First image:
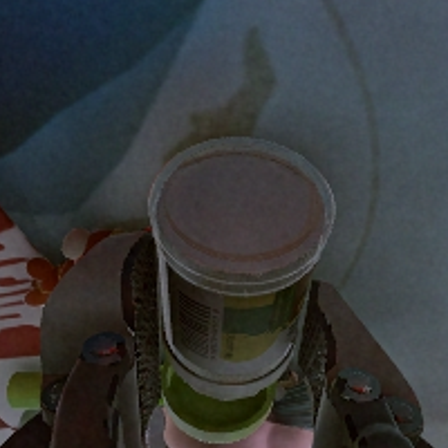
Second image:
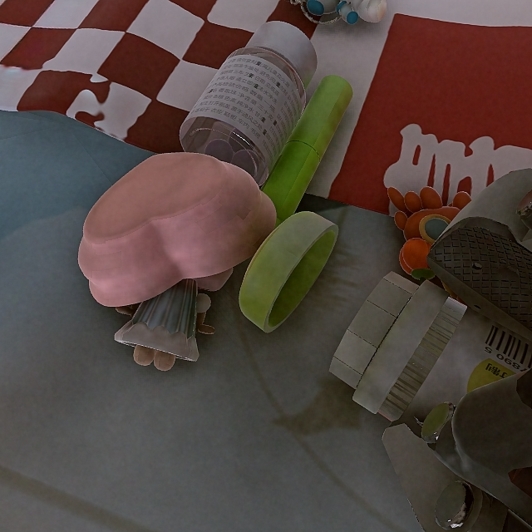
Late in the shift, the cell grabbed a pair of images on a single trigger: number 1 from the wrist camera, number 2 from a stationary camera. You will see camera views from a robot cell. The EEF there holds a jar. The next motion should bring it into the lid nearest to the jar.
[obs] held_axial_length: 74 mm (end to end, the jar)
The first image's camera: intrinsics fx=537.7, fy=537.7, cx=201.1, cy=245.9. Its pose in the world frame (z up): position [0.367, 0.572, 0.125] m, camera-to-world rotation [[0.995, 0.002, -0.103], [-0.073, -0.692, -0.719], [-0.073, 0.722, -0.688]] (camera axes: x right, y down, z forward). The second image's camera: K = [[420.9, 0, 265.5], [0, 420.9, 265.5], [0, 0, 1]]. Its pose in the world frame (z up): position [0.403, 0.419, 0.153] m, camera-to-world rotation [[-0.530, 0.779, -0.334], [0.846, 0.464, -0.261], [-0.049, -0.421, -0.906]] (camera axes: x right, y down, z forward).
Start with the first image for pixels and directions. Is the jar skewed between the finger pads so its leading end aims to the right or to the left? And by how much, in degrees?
left, 1°
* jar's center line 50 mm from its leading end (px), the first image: (235, 259)
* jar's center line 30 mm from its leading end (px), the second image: (452, 378)
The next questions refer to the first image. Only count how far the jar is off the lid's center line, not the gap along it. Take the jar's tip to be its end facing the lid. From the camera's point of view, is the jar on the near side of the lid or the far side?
The near side.
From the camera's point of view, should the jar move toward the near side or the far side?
Toward the far side.
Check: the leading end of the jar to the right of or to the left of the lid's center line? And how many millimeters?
right, 1.8 mm
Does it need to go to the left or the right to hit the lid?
left
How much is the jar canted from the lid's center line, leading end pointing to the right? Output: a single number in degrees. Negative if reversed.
0
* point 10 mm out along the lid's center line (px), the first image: (220, 363)
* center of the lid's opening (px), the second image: (302, 279)
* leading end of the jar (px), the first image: (226, 347)
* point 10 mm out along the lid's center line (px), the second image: (327, 296)
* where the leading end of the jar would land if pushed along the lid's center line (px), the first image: (223, 383)
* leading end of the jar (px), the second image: (361, 322)
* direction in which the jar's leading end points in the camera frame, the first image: [-0.01, 0.61, 0.79]
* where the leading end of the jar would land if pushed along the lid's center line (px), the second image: (299, 281)
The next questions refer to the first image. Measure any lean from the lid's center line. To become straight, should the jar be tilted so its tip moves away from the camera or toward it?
It should be tilted so its tip moves toward the camera.
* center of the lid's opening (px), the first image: (218, 377)
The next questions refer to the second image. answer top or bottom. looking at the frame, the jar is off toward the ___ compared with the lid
bottom
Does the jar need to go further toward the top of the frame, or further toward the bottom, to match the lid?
Further toward the top
